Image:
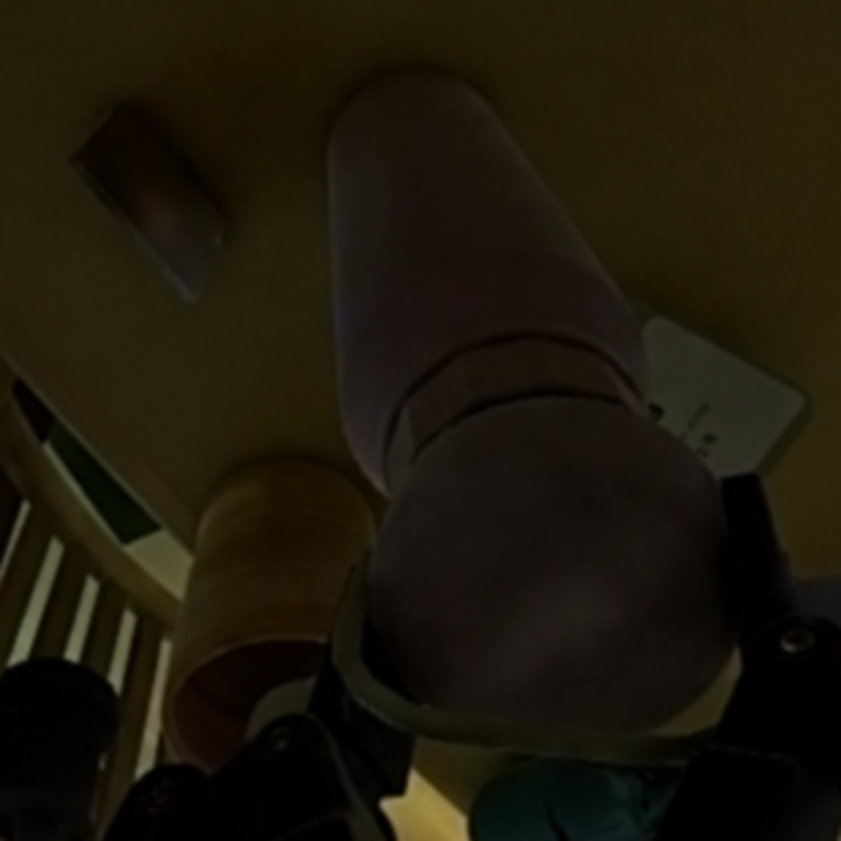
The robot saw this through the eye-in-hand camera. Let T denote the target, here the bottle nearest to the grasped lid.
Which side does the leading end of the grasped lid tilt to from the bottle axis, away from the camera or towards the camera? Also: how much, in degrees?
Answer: 9° away

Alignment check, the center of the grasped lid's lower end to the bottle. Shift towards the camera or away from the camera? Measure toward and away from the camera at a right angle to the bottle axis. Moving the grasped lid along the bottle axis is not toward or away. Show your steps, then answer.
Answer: Leading end at (559, 555), bottle at (535, 506)
Gap along the axis ≈ 20.4 mm
Pushed straight on, it lands at (535, 486)
Its miss has a component of 18.5 px towards the camera
Scale that way ≈ 4.23 px/mm
Offset = 18.5 / 4.23 = 4.4 mm
=> Away

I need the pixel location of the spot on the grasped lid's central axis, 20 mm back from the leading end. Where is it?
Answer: (554, 629)

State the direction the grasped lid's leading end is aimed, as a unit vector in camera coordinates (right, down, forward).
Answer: [0.06, -0.57, 0.82]

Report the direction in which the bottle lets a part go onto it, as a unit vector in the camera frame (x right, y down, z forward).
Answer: [-0.20, -0.64, 0.75]

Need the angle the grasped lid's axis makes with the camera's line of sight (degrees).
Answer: 34

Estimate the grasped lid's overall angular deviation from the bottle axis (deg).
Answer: 16
